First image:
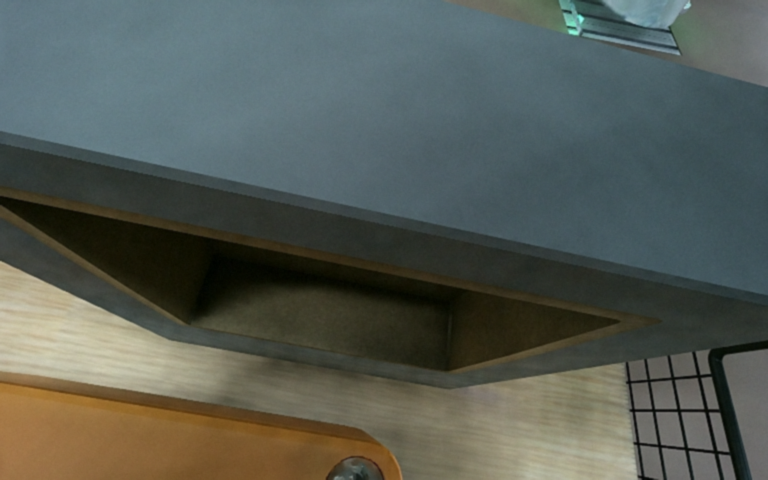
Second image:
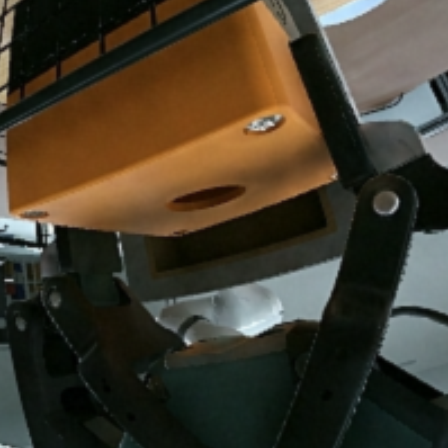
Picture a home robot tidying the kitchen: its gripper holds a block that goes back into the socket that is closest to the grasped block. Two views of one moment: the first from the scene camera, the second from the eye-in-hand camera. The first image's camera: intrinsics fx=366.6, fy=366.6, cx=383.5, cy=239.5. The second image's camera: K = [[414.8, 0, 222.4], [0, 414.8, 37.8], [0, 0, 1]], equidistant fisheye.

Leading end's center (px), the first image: (201, 402)
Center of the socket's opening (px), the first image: (322, 323)
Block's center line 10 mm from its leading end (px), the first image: (182, 459)
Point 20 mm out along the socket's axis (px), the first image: (298, 434)
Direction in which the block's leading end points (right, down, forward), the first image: [0.15, -0.89, 0.44]
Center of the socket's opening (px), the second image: (216, 174)
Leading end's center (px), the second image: (236, 127)
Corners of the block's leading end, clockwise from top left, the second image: (148, 90), (291, 18), (355, 172), (177, 236)
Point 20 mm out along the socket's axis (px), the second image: (191, 166)
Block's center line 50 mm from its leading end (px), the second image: (159, 81)
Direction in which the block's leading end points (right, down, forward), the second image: [0.45, 0.42, 0.79]
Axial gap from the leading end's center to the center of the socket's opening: 17.7 mm
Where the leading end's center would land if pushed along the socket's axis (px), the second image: (254, 137)
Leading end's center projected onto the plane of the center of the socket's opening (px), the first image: (231, 315)
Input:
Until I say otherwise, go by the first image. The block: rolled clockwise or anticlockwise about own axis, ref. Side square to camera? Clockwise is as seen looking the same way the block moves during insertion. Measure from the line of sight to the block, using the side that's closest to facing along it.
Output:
Anticlockwise
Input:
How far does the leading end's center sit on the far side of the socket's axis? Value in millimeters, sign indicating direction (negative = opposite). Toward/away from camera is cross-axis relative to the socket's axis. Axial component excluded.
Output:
12.1
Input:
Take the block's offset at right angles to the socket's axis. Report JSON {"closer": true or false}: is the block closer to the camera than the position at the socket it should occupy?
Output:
{"closer": false}
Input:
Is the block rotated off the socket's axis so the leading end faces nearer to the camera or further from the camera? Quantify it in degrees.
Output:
0°
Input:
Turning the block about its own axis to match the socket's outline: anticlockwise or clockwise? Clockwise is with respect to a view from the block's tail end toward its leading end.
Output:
Clockwise
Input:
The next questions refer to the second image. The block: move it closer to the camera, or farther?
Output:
Farther
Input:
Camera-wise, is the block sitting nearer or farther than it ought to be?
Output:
nearer
